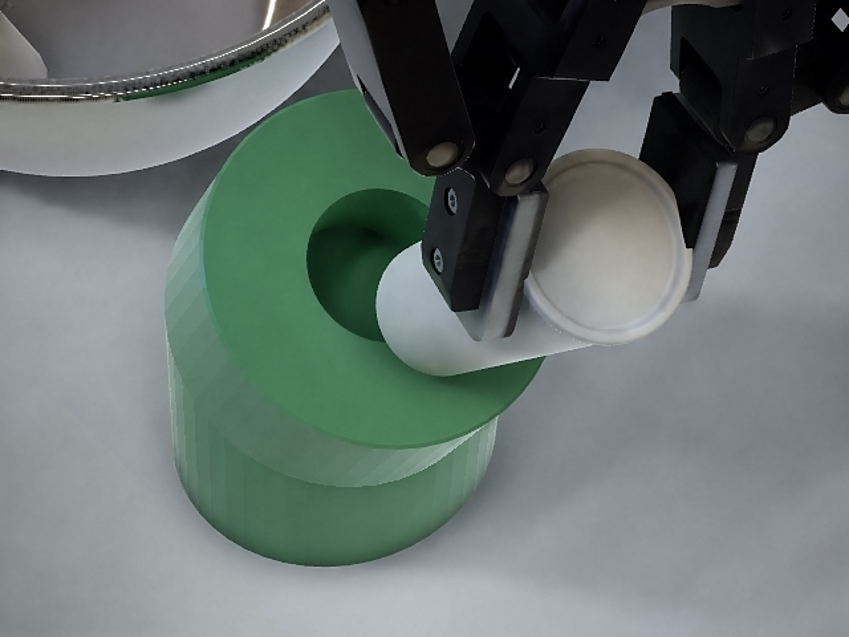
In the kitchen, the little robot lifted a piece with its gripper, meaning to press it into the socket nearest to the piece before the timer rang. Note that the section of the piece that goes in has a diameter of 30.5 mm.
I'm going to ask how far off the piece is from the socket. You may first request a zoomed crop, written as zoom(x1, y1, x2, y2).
zoom(240, 90, 680, 530)
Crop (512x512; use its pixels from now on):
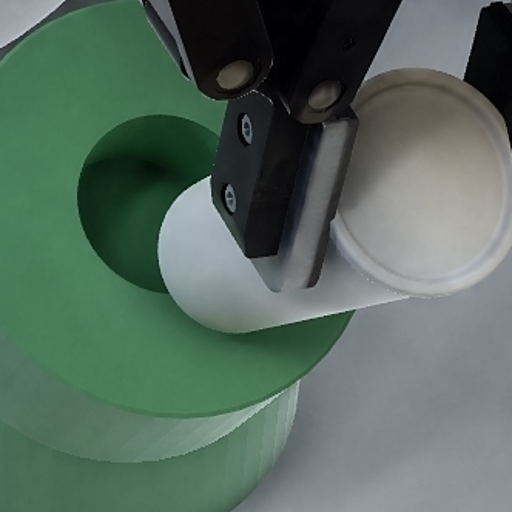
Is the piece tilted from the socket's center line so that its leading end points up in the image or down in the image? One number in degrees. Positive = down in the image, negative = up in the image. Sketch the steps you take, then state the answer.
Leading end at [229, 255]
50 mm back along its center line: [349, 209]
If it were straight, that would be at [318, 170]
The difference has a component of 34.2 px down in the image
At about 5.77 px/mm, that's 34.2 / 5.77 = 5.9 mm
Its rear end leans asin(5.9 / 50) = 7° that way, so its leading end points up in the image
Final answer: -7
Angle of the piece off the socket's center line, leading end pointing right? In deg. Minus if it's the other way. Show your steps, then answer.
Leading end at [229, 255]
50 mm back along its center line: [349, 209]
If it were straight, that would be at [318, 170]
The difference has a component of 31.9 px right
At about 5.75 px/mm, that's 31.9 / 5.75 = 5.5 mm
Its rear end leans asin(5.5 / 50) = 6° that way, so its leading end points left
Final answer: -6
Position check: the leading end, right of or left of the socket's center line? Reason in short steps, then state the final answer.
Leading end at [229, 255], socket at [167, 203]
Gap along the axis ≈ 3.4 mm
Pushed straight in, it lands at [224, 260]
Its miss has a component of 56.8 px right
Scale that way ≈ 5.32 px/mm
Offset = 56.8 / 5.32 = 10.7 mm
Final answer: right
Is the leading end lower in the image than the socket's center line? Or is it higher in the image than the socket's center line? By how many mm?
lower, 9.7 mm
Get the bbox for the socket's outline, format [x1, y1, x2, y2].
[77, 115, 257, 293]
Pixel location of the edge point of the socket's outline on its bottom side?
[167, 294]
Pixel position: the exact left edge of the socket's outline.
[77, 195]
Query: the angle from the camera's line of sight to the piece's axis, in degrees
25 deg
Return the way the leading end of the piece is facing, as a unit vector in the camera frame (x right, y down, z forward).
[-0.39, 0.15, 0.91]
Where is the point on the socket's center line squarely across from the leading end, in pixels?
[173, 198]
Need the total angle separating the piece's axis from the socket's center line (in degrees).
9 deg
